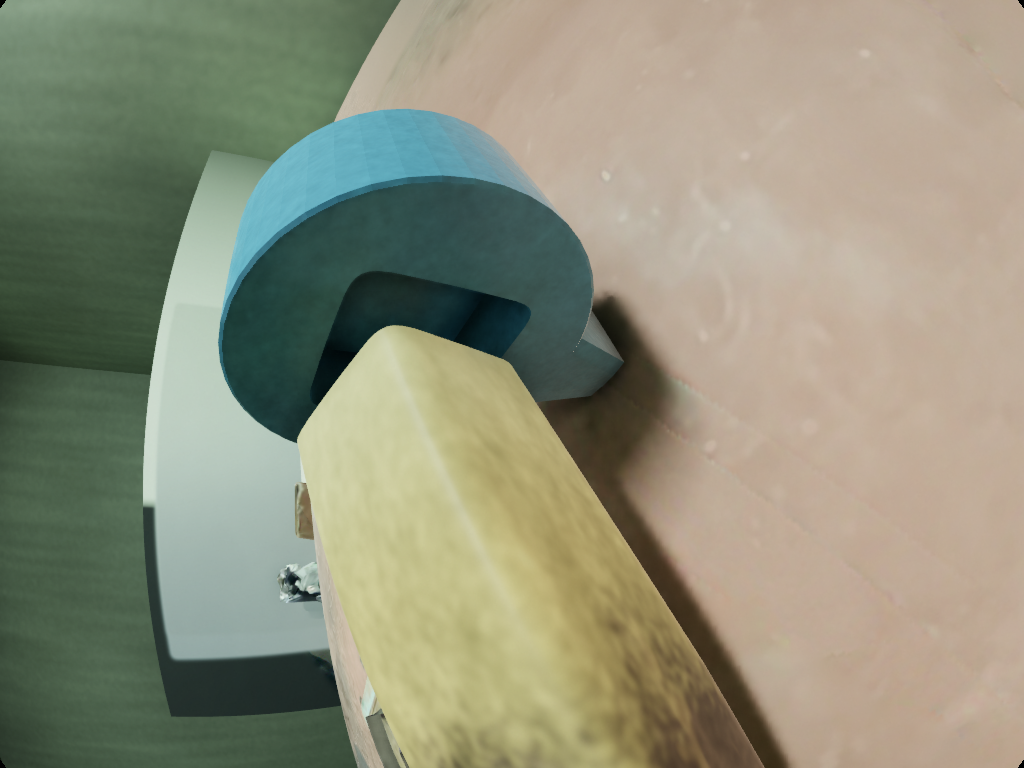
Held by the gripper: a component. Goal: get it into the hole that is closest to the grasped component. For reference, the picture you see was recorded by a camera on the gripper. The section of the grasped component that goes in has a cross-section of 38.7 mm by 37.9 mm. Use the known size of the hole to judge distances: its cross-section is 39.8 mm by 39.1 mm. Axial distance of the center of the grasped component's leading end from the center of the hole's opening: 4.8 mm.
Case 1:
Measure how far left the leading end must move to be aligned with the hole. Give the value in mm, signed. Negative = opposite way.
-4.8

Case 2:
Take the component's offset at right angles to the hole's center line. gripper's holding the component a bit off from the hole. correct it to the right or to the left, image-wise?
to the right

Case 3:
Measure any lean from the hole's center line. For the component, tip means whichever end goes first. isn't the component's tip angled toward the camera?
yes

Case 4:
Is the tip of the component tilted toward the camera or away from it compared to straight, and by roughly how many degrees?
Toward the camera, 1.8°

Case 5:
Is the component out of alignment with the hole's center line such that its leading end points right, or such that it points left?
left

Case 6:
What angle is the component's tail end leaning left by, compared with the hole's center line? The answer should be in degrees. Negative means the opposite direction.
-7.0

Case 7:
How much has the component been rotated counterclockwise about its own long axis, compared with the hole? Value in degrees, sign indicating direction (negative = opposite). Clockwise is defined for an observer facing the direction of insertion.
-15.5

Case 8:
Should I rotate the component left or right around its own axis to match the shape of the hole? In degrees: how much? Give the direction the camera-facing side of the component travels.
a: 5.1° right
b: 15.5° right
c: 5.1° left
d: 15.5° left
d

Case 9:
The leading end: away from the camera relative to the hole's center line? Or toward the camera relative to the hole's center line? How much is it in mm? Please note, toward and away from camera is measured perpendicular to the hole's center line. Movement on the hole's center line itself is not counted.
away, 5.2 mm

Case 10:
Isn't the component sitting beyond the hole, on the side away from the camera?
Yes
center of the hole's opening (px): (417,357)
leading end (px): (403,395)
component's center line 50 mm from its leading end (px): (508,622)
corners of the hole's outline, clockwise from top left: (355,265), (540,306), (457,415), (305,407)
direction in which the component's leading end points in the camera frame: [-0.45, -0.76, 0.47]
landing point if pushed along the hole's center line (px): (399,377)
